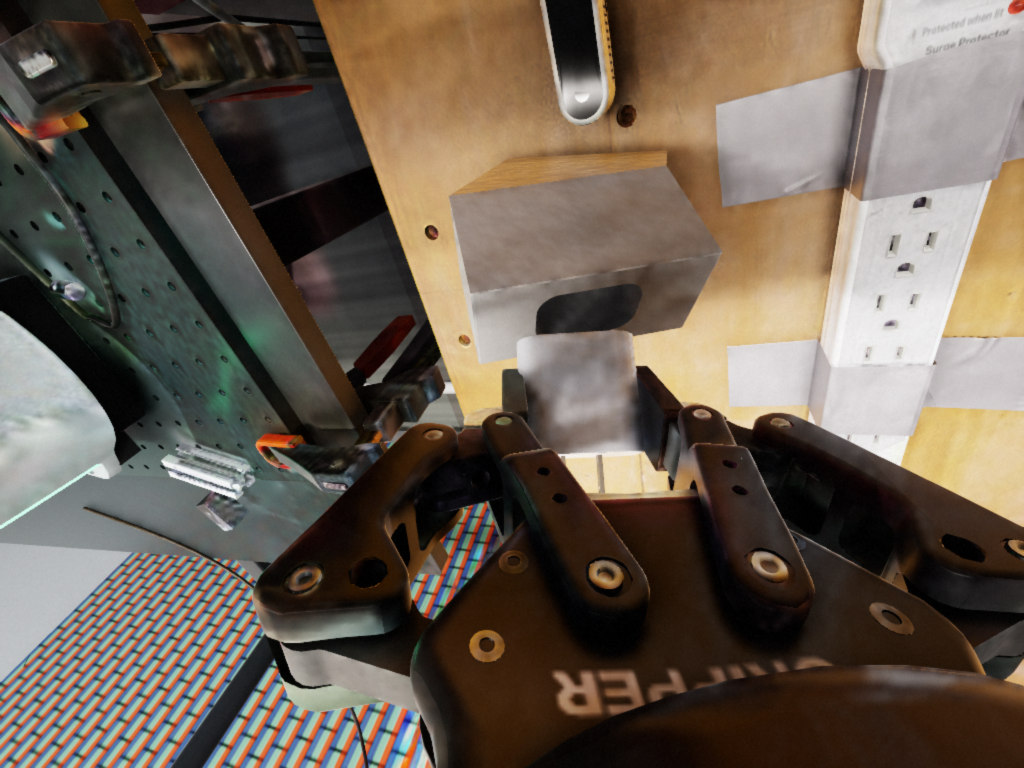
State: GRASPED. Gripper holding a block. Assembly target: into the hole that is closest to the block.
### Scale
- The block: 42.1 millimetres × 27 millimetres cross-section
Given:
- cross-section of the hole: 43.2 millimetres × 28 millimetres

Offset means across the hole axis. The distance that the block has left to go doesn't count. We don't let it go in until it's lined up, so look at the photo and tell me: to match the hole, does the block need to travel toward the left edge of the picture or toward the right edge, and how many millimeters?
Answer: Toward the right edge, 9 mm
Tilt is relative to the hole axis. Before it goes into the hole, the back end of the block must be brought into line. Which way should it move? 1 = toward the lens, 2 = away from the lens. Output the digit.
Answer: 1
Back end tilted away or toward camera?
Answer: away
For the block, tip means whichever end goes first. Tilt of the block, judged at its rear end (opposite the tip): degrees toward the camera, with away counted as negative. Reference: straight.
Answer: -14°
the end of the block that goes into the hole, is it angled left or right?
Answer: right
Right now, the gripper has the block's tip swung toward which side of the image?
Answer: Right
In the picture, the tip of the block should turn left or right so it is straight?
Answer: left
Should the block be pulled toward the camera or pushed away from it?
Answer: pushed
